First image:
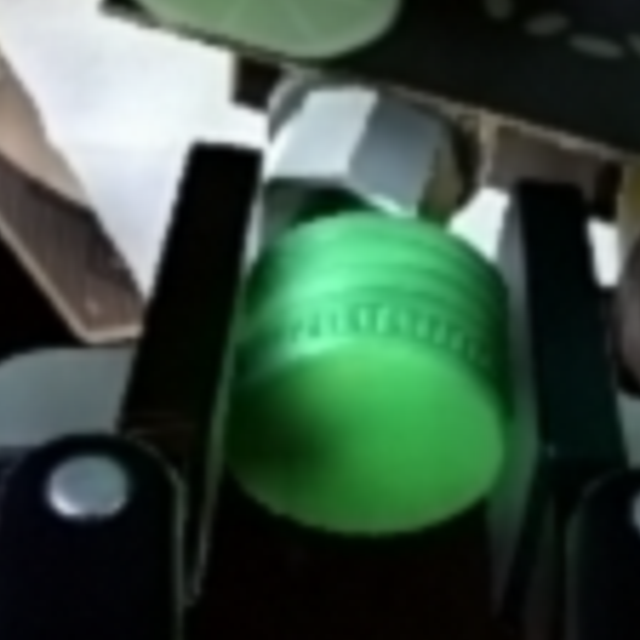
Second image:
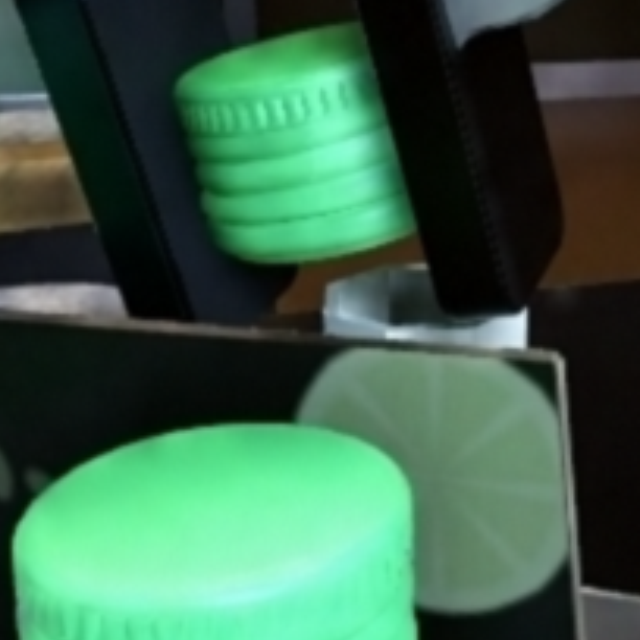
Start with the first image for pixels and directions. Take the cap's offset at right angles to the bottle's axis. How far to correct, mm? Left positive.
6 mm
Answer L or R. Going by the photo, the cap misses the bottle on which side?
R
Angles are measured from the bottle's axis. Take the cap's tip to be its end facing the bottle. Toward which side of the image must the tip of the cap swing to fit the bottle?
Right
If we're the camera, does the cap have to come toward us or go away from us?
away from us
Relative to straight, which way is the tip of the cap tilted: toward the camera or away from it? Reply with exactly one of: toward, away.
away
